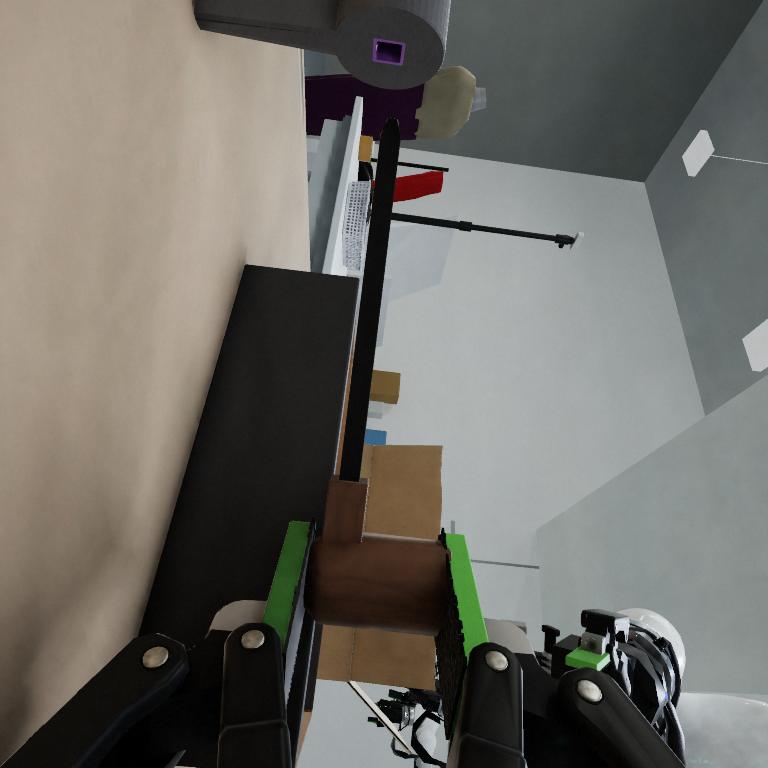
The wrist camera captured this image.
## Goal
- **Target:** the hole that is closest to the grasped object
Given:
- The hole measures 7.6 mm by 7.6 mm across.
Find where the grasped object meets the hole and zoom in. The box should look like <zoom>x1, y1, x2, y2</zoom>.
<zoom>270, 0, 550, 280</zoom>
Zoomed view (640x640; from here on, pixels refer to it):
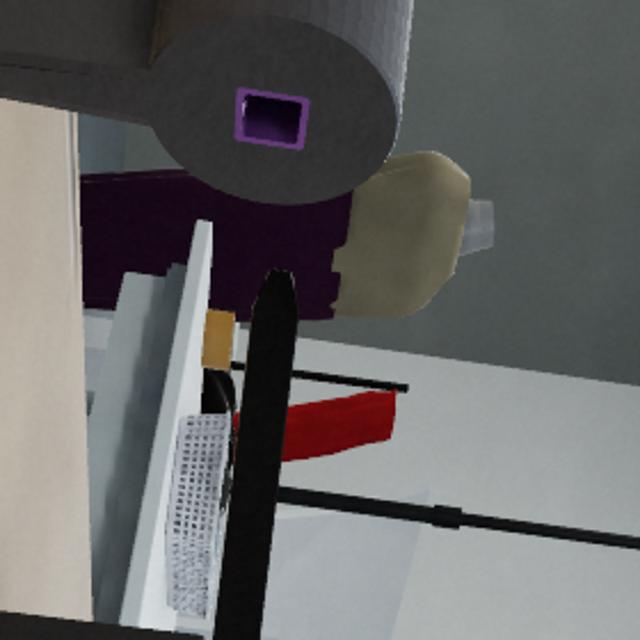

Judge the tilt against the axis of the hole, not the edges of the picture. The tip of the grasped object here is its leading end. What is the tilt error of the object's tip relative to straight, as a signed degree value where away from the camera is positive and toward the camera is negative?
-4°

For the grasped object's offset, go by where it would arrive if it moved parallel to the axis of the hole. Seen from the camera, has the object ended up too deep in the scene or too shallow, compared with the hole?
Too shallow

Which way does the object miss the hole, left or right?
right
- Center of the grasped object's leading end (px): (280, 274)
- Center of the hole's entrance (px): (271, 119)
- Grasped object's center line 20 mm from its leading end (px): (262, 427)
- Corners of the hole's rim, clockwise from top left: (244, 93), (302, 102), (296, 144), (241, 136)
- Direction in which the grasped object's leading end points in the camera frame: [0.12, -0.99, 0.02]
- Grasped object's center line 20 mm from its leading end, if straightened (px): (262, 422)
